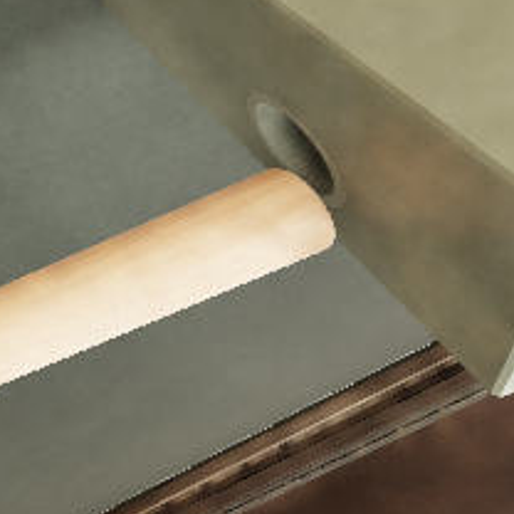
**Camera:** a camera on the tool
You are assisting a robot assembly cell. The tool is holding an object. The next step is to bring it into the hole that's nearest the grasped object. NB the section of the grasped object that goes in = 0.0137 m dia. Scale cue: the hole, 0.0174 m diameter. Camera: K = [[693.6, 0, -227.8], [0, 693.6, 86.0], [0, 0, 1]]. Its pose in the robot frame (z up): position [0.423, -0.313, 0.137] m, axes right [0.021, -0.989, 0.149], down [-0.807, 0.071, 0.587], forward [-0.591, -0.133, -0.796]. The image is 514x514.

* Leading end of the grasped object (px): (306, 203)
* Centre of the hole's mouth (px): (292, 149)
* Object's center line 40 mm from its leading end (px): (65, 306)
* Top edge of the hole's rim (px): (257, 104)
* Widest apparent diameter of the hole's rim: 116 px
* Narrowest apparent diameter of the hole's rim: 36 px
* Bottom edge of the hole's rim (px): (330, 195)
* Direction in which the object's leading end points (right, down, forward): [0.88, -0.45, -0.15]
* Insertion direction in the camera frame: [0.85, -0.49, -0.21]
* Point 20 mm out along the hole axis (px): (176, 204)
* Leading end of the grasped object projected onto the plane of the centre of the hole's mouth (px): (338, 189)
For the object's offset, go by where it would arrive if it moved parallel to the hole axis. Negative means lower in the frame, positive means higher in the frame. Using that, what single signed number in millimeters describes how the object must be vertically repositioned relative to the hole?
+8.2 mm
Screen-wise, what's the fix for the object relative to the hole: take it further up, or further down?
Take it further up on the screen.
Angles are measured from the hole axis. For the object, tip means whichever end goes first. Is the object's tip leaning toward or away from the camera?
It's leaning away from the camera.
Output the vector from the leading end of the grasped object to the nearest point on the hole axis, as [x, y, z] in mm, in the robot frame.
[-0.1, -0.1, -9.6]
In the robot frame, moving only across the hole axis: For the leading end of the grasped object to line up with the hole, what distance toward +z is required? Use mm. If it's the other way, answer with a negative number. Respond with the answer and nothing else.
-9.6
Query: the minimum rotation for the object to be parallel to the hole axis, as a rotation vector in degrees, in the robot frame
[-1, 0, 4]
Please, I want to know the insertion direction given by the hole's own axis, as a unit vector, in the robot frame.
[0.54, -0.84, 0.00]
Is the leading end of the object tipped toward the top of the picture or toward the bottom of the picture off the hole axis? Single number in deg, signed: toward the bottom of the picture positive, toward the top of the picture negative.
1
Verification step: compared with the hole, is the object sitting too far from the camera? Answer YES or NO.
NO
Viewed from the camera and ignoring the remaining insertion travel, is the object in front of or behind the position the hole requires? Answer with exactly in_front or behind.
in_front
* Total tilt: 4°
